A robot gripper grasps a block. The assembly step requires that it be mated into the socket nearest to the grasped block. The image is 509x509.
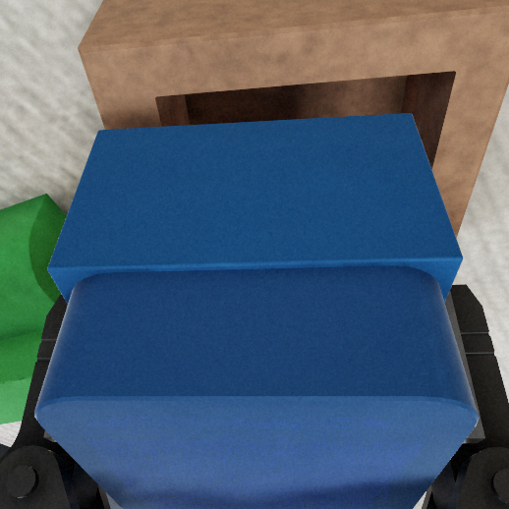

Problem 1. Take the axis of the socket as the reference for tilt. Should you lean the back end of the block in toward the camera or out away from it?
toward
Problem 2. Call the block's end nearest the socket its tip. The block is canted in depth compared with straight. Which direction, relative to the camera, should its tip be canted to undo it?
Away from the camera
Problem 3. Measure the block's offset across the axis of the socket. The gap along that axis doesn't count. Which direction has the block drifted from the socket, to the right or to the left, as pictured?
It has drifted to the left.
